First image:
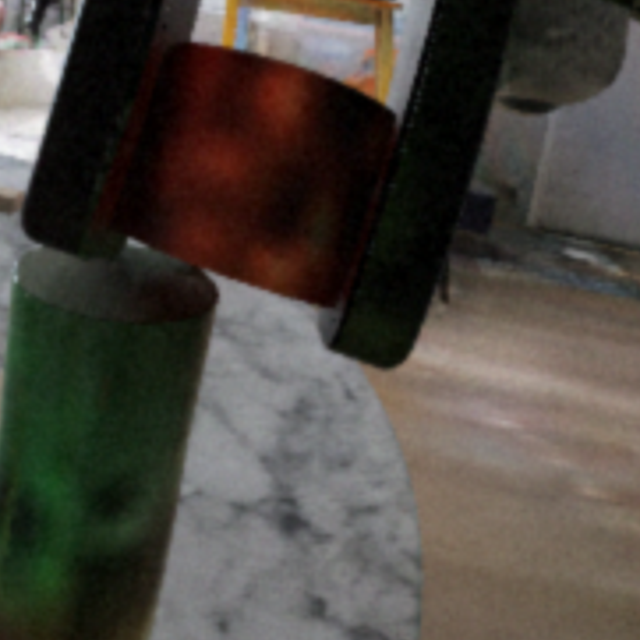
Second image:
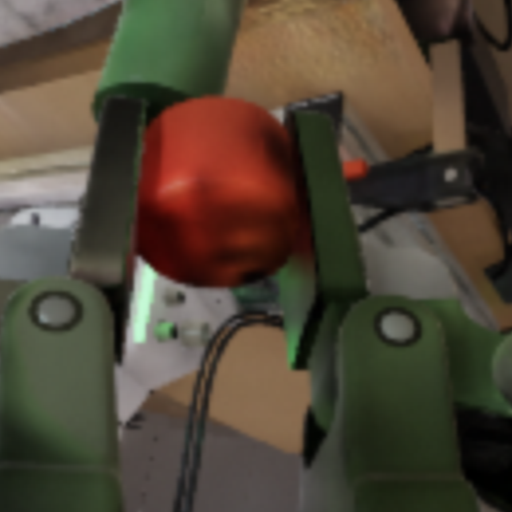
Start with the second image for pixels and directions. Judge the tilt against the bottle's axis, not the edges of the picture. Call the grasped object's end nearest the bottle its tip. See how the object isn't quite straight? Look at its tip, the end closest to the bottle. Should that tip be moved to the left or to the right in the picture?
Right

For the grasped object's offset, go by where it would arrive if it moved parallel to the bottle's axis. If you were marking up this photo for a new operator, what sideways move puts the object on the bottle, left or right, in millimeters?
Left, 11.0 mm

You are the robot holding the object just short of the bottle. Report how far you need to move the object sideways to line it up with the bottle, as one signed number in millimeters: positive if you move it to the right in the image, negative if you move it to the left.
-11.0 mm

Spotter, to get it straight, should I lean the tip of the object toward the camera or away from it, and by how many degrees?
Toward the camera, 16°
